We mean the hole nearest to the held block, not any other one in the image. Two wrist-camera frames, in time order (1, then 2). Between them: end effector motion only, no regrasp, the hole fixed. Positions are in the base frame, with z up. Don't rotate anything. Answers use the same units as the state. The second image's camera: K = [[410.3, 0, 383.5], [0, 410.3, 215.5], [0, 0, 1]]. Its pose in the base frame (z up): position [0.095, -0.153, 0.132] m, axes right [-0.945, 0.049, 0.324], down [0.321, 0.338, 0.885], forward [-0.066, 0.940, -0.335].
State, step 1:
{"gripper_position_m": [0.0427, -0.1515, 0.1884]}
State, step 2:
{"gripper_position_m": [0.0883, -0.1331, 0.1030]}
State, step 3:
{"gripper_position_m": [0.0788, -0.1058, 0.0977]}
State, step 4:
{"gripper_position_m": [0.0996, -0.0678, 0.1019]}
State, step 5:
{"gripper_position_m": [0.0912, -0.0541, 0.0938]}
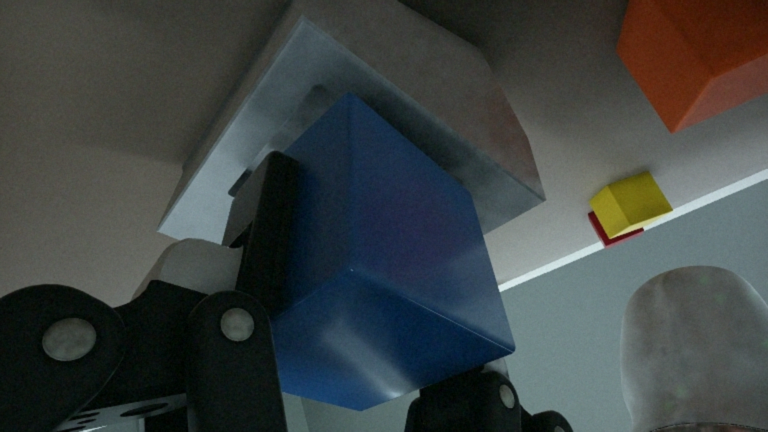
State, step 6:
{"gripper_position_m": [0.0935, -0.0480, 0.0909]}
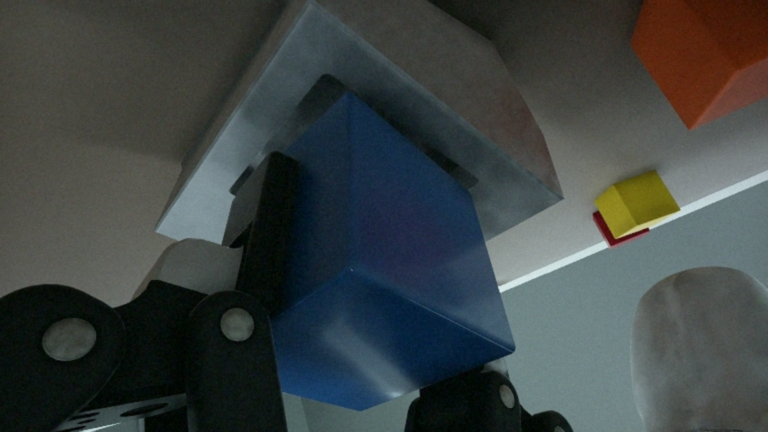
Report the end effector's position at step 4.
[0.0996, -0.0678, 0.1019]
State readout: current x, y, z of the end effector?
[0.0935, -0.0480, 0.0909]
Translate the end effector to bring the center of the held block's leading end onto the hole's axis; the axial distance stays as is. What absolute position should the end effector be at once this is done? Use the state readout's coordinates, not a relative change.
[0.0945, -0.0481, 0.0905]
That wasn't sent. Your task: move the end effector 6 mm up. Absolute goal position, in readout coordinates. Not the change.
[0.0935, -0.0480, 0.0969]
